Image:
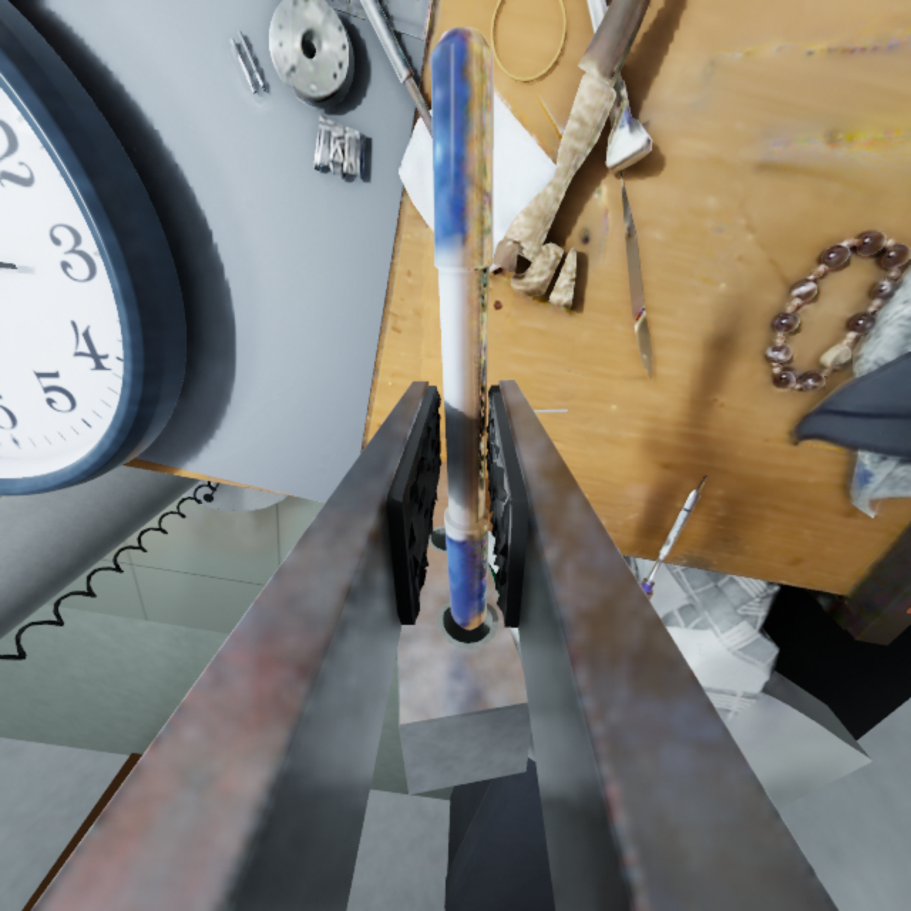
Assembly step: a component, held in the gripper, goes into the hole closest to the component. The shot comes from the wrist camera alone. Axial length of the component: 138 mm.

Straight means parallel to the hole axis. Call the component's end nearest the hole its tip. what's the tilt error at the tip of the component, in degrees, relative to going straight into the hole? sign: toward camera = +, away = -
-5°
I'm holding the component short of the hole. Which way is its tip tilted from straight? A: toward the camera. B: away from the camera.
B
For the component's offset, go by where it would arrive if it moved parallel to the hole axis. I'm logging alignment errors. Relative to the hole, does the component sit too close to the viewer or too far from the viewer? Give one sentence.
It sits too close to the viewer.
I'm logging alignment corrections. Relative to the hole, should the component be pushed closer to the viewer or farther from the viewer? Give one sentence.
It should be pushed farther from the viewer.
